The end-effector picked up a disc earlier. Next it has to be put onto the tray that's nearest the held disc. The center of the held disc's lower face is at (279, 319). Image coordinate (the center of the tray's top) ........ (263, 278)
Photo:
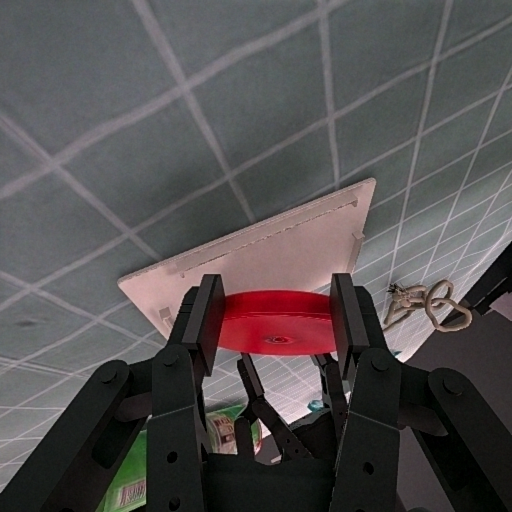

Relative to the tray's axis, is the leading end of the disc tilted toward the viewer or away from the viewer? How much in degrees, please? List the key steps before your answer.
Leading end at (279, 319)
10 mm back along its center line: (279, 336)
If it were straight, that would be at (286, 334)
The difference has a component of 0.1 px away from the viewer
At about 0.55 px/mm, that's 0.1 / 0.55 = 0.2 mm
Its rear end leans asin(0.2 / 10) = 1° that way, so its leading end points toward the viewer
Final answer: 1° toward

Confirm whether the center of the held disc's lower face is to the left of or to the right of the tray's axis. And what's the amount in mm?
2.8 mm left

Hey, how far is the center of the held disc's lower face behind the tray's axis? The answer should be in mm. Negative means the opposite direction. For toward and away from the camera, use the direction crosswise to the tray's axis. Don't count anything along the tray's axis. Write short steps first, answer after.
Leading end at (279, 319), tray at (263, 278)
Gap along the axis ≈ 25.9 mm
Pushed straight on, it lands at (261, 285)
Its miss has a component of 5.4 px away from the viewer
Scale that way ≈ 0.75 px/mm
Offset = 5.4 / 0.75 = 7.2 mm
Final answer: 7.2

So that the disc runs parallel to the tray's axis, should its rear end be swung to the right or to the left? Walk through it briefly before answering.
Leading end at (279, 319)
10 mm back along its center line: (279, 336)
If it were straight, that would be at (286, 334)
The difference has a component of 7.7 px to the left
At about 1.71 px/mm, that's 7.7 / 1.71 = 4.5 mm
Its rear end leans asin(4.5 / 10) = 27° that way, so its leading end points to the right
Final answer: Right

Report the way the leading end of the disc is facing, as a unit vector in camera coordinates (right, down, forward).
[0.04, -0.87, 0.49]

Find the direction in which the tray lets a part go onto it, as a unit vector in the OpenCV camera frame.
[-0.40, -0.74, 0.55]
